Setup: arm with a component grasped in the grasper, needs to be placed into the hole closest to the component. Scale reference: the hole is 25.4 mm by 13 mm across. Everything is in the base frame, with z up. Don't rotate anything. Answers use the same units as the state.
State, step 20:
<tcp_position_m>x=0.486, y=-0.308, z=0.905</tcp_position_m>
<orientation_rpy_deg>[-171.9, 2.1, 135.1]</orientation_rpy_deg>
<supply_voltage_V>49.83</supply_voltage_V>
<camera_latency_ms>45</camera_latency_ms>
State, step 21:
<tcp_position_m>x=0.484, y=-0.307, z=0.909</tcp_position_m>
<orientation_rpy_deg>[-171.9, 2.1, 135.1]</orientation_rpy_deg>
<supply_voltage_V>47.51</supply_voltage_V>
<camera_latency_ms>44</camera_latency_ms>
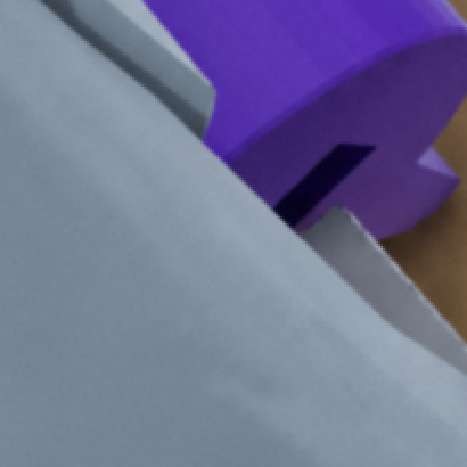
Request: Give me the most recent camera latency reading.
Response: 44 ms
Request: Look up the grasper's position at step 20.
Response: x=0.486, y=-0.308, z=0.905
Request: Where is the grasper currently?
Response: x=0.484, y=-0.307, z=0.909
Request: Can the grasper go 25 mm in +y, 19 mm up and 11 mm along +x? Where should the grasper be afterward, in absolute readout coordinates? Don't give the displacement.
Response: x=0.495, y=-0.282, z=0.928
